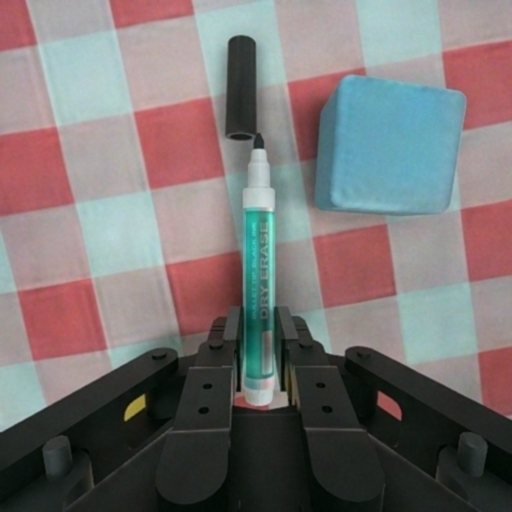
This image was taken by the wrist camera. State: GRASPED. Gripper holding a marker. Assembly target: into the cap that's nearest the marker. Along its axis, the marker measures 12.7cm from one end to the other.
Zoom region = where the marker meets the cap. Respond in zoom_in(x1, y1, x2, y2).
zoom_in(210, 100, 310, 200)
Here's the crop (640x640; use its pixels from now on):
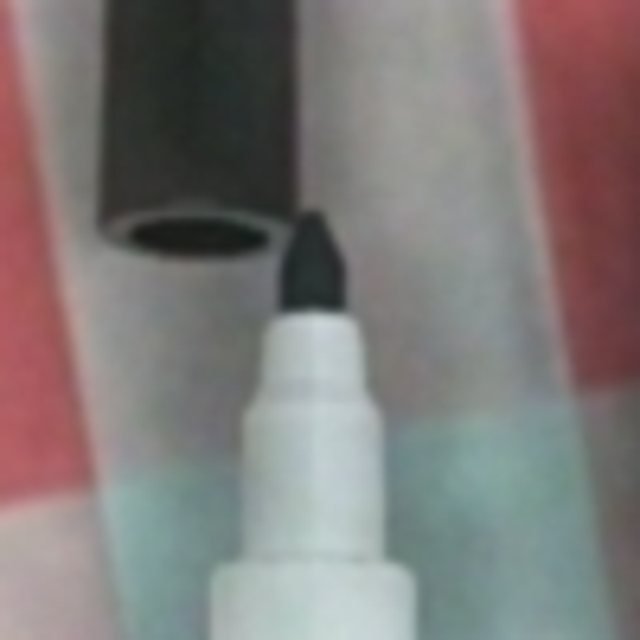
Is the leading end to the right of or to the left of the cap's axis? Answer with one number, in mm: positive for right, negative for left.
9
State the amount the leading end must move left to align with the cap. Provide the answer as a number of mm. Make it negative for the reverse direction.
9
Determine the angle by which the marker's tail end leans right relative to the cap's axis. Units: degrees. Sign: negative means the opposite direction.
0.9
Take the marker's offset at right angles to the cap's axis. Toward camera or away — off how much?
10 mm toward the camera.
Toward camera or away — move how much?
10 mm away from the camera.
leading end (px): (312, 211)
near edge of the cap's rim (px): (197, 217)
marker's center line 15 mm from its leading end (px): (312, 417)
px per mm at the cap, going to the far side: 3.4
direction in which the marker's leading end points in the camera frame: [0.00, -1.00, -0.04]
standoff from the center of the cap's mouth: 1 mm
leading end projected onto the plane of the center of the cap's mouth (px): (312, 203)
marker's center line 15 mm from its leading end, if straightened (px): (309, 420)
